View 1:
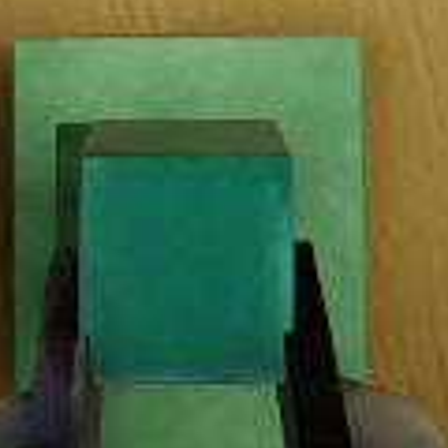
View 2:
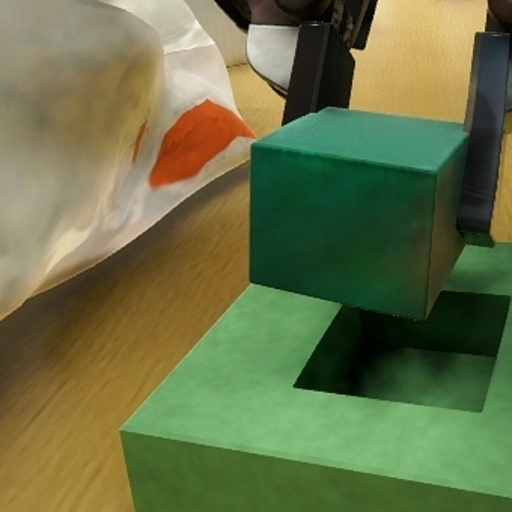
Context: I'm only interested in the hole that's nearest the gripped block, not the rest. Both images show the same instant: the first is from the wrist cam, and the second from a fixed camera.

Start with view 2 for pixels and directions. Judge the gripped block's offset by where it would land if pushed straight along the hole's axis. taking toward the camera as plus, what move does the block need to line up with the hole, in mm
-1.6 mm
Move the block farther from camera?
Yes
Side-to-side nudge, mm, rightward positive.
6.9 mm
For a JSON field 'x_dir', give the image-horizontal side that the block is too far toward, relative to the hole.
left
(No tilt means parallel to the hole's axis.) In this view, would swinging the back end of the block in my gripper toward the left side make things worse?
No
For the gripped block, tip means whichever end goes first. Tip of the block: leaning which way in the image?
Left
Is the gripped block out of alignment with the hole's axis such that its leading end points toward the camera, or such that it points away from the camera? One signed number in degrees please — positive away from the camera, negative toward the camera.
-2.8
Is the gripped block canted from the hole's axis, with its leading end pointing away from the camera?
No
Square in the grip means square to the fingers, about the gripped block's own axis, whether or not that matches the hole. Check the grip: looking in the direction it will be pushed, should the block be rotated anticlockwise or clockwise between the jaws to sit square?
It should be rotated anticlockwise between the jaws.
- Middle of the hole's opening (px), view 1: (145, 219)
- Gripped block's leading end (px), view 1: (187, 218)
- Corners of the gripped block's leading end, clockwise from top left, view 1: (95, 117), (279, 118), (278, 319), (97, 316)
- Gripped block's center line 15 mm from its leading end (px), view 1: (184, 249)
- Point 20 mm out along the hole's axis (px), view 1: (153, 246)
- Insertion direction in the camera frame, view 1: [-0.08, 0.03, 1.00]
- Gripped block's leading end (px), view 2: (365, 262)
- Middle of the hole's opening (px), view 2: (410, 338)
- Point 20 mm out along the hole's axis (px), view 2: (401, 240)
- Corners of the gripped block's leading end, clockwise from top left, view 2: (245, 284), (320, 218), (466, 244), (426, 324)
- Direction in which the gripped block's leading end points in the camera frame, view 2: [-0.06, 0.98, 0.18]
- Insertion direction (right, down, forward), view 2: [0.10, 0.97, 0.23]
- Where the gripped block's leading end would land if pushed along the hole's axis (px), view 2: (373, 345)
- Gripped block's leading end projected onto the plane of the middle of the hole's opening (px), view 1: (177, 198)
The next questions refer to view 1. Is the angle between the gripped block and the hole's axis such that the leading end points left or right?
Right
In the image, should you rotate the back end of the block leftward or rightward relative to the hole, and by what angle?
Rightward, 7.5°
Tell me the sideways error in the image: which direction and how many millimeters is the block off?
Right, 6.0 mm
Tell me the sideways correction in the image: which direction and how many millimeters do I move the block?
Left, 6.0 mm
